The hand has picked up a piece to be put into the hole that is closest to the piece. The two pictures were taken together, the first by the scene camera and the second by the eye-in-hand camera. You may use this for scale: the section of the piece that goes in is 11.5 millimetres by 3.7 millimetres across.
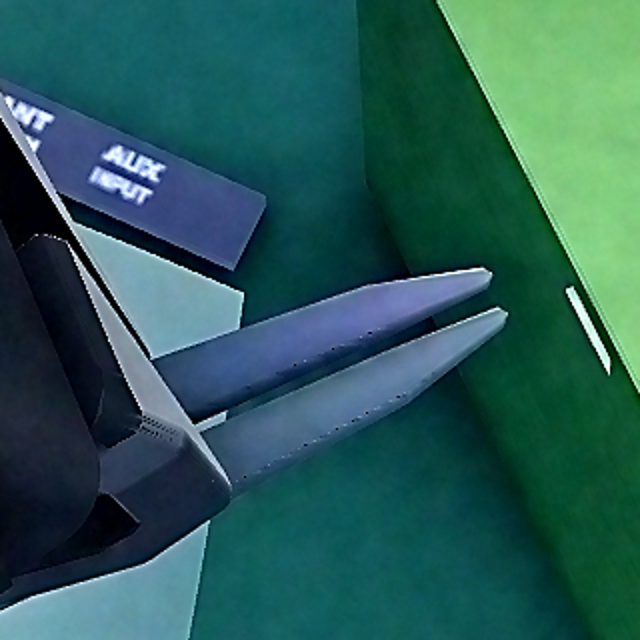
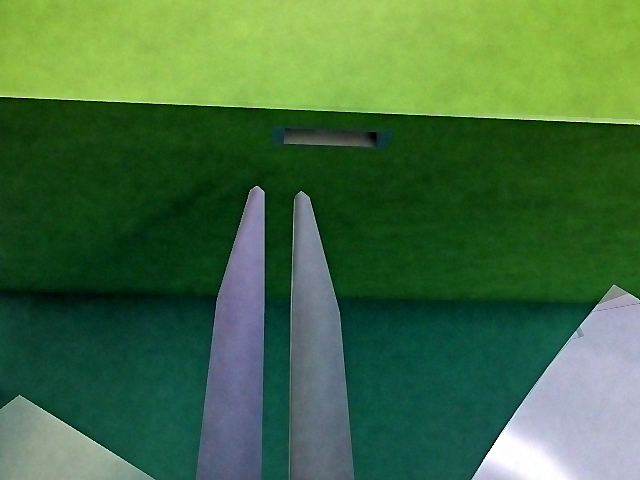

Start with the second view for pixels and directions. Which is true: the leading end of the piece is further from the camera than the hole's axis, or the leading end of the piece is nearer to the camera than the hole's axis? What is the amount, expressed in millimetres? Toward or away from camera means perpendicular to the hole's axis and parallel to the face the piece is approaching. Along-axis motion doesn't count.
nearer, 3 mm
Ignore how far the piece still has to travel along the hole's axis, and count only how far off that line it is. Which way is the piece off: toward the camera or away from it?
Toward the camera, 3 mm.
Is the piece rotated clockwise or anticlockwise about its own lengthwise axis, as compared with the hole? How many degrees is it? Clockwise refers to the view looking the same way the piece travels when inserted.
clockwise, 1°
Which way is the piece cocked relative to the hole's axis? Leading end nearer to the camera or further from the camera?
nearer
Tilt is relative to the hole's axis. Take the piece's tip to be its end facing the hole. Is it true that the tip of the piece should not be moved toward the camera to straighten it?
Yes
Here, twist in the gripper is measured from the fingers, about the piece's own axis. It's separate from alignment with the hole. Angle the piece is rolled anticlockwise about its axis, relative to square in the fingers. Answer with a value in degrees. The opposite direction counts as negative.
-1
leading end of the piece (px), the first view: [501, 292]
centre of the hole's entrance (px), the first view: [587, 324]
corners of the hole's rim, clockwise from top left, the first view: [566, 273], [610, 359], [609, 375], [565, 289]
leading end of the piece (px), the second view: [278, 187]
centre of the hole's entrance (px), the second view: [332, 138]
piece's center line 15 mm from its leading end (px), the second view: [276, 310]
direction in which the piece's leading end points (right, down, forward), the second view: [0.00, -0.97, 0.25]
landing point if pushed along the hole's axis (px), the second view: [279, 127]
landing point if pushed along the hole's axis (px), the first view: [563, 267]
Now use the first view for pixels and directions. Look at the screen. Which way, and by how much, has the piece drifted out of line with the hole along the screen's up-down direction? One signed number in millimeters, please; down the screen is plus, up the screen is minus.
-7 mm
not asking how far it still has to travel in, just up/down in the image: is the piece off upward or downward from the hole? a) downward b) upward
b
